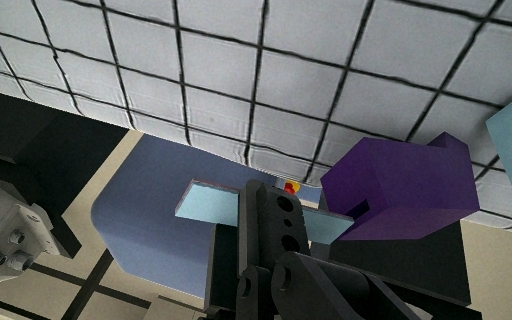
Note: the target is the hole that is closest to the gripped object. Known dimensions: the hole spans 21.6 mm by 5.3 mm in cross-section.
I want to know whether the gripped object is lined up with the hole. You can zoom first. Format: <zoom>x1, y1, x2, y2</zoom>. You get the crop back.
<zoom>170, 60, 430, 320</zoom>
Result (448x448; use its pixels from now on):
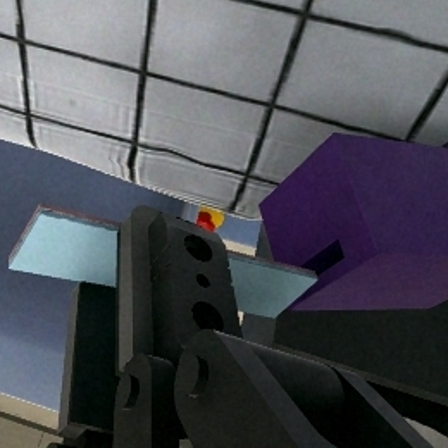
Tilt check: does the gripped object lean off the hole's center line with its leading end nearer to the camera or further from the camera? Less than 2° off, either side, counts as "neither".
Further
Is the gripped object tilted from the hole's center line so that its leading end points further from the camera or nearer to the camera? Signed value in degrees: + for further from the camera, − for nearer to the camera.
5
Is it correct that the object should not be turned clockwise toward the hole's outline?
No
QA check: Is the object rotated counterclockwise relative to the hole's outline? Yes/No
Yes
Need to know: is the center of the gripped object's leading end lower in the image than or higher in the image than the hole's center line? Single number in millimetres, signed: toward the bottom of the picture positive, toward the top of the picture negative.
8.0
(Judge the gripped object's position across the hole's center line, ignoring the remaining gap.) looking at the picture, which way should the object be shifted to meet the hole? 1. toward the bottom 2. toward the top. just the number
2
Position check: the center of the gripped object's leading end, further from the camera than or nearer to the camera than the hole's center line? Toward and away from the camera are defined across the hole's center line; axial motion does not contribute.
Further
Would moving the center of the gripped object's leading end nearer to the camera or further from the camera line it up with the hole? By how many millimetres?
3.4 mm nearer
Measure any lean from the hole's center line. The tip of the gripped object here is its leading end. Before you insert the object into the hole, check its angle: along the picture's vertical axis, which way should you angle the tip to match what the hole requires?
Up
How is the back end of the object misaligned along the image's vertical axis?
Tilted up
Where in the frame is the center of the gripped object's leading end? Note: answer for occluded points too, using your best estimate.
(293, 295)
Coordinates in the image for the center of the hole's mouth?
(316, 265)
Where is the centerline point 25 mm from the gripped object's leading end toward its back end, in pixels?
(218, 279)
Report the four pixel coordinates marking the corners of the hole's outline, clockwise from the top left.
(291, 272), (338, 238), (344, 257), (296, 289)
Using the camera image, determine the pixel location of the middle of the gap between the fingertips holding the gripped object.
(142, 283)
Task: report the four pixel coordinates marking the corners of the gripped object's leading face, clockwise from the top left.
(271, 310), (315, 270), (318, 279), (273, 318)
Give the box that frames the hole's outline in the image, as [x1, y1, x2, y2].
[291, 238, 344, 289]
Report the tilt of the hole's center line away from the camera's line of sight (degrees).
51
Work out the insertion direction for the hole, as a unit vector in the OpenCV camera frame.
[0.92, 0.08, 0.38]
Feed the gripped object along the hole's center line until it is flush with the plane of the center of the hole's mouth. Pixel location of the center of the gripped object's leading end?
(309, 295)
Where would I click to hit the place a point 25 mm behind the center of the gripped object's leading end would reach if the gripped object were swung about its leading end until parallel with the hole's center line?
(212, 295)
